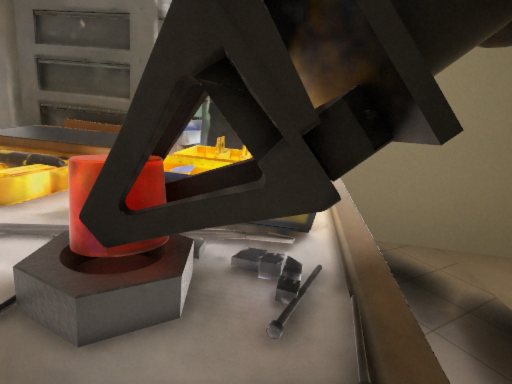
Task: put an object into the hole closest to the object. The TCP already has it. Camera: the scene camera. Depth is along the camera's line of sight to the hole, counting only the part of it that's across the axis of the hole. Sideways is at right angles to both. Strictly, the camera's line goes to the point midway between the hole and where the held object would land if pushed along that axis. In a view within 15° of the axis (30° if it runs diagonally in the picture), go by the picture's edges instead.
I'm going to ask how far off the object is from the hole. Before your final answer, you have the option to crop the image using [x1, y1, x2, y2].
[20, 120, 220, 320]
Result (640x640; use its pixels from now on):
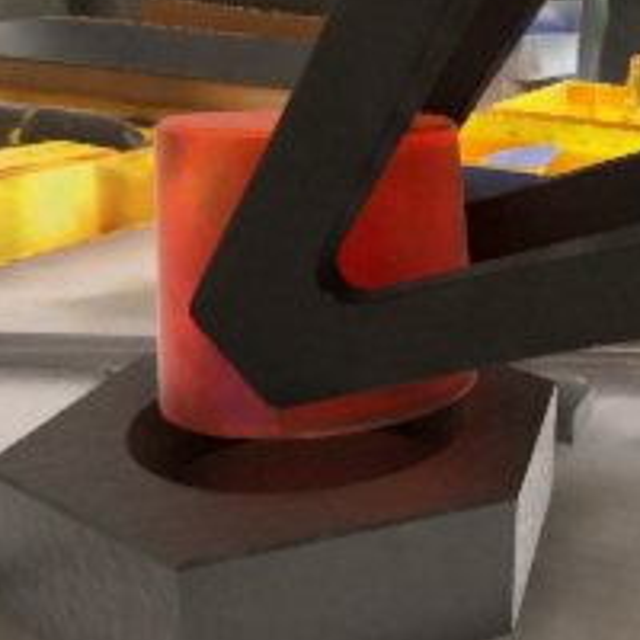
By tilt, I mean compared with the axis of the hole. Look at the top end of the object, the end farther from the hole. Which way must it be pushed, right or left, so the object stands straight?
Right
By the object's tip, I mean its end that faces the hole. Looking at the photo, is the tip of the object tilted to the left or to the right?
To the right.
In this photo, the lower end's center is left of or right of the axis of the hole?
Right
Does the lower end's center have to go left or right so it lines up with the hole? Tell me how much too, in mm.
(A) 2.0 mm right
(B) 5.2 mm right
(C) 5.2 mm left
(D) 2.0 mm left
D
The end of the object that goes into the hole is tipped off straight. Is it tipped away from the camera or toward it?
toward
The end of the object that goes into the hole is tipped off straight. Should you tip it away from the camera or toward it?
away
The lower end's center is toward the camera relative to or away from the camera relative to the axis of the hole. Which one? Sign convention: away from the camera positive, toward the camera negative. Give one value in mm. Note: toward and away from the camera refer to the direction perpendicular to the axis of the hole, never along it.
5.0
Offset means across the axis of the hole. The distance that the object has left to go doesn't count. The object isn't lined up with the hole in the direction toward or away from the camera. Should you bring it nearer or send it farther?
Nearer
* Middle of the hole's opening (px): (309, 415)
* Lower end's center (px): (326, 383)
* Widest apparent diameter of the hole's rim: 347 px
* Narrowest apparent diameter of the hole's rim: 134 px
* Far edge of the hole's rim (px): (309, 357)
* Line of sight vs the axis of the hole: 65 degrees
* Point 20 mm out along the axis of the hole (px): (306, 256)
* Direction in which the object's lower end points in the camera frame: [-0.03, 0.98, 0.18]
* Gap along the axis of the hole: 1.9 mm
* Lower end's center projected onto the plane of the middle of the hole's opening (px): (327, 397)
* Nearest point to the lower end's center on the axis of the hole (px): (308, 401)
